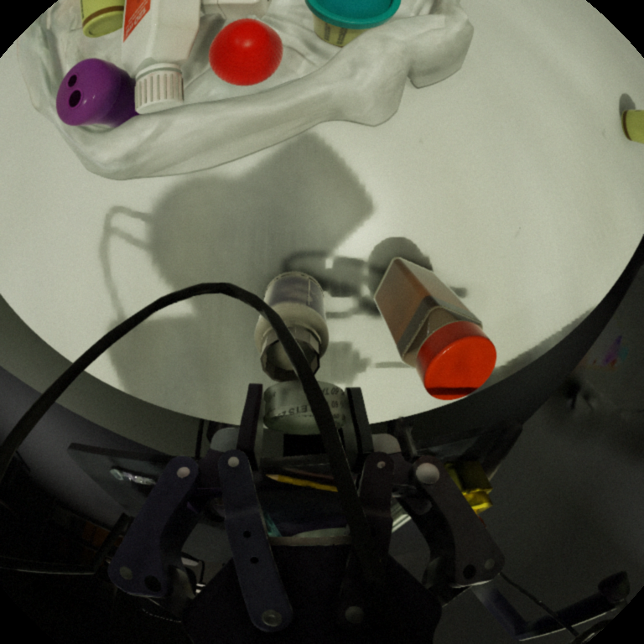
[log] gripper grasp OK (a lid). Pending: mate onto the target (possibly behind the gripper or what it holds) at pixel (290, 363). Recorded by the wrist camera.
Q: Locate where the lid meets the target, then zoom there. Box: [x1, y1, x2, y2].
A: [250, 310, 400, 460]
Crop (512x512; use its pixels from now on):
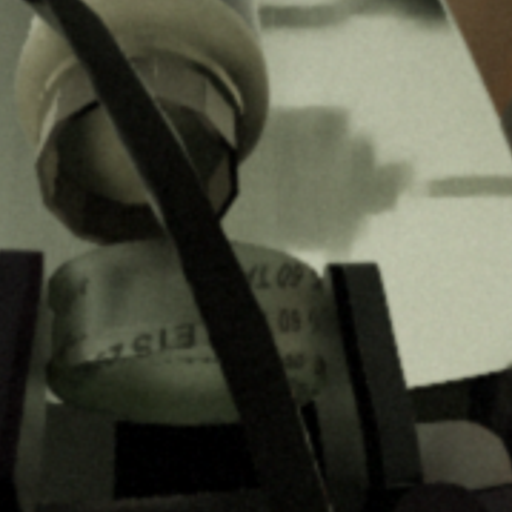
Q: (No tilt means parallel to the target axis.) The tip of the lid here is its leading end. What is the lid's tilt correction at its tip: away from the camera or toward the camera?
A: The tip needs 22.6° away from the camera.
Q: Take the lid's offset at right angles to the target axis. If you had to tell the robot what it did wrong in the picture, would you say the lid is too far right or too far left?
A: I'd say it's too far right.
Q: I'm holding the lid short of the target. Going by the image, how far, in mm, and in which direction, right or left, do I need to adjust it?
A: 7.8 mm, left
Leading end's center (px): (185, 294)
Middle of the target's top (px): (137, 180)
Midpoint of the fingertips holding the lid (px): (184, 290)
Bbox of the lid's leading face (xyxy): [48, 237, 322, 337]
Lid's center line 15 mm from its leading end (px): (186, 394)
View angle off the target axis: 39.5 degrees
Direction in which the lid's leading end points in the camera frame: [-0.03, -0.81, 0.59]
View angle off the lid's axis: 68.7 degrees
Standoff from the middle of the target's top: 25.3 mm
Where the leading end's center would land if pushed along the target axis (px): (184, 182)
